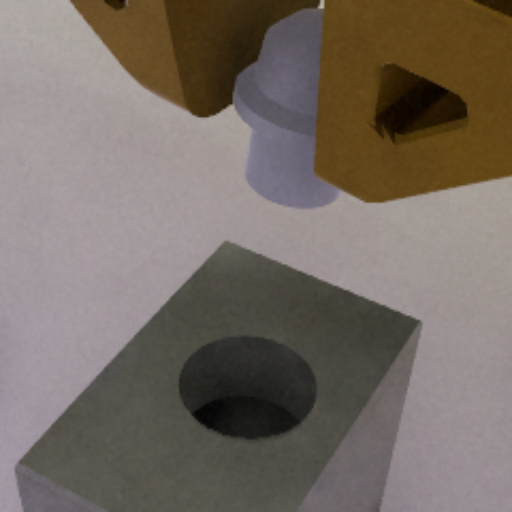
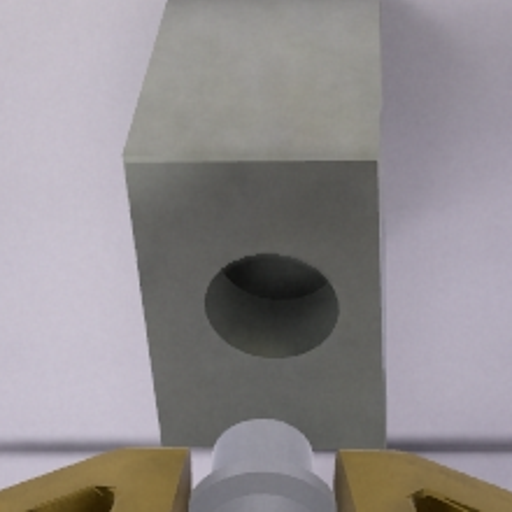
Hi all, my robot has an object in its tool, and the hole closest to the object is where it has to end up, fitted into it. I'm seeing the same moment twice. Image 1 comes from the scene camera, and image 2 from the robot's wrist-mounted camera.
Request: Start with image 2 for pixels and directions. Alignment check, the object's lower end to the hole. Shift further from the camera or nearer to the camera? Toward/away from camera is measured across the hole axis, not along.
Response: Further
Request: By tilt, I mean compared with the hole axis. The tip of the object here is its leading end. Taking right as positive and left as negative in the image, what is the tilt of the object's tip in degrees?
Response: -4°
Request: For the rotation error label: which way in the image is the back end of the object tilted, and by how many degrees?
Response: Right, 4°
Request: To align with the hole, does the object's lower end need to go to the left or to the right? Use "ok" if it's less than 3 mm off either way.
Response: ok
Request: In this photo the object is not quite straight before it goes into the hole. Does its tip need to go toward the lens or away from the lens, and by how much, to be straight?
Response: Toward the lens, 4°
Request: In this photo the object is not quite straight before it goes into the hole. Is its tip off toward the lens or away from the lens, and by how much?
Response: Away from the lens, 4°
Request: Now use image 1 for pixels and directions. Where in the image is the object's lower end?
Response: (293, 177)
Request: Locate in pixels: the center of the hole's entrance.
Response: (247, 384)
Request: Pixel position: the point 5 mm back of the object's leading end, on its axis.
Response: (307, 120)
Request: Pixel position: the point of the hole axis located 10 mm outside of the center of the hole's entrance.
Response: (254, 297)
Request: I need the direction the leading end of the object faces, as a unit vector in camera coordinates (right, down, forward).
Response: [-0.26, 0.76, 0.59]
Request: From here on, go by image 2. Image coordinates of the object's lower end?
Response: (262, 458)
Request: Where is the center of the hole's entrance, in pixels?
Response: (271, 307)
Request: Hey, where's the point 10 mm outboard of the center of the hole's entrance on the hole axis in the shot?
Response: (263, 389)
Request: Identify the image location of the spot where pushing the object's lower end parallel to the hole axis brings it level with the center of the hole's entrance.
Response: (280, 280)
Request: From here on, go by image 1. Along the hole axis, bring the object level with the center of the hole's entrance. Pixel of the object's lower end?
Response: (274, 367)
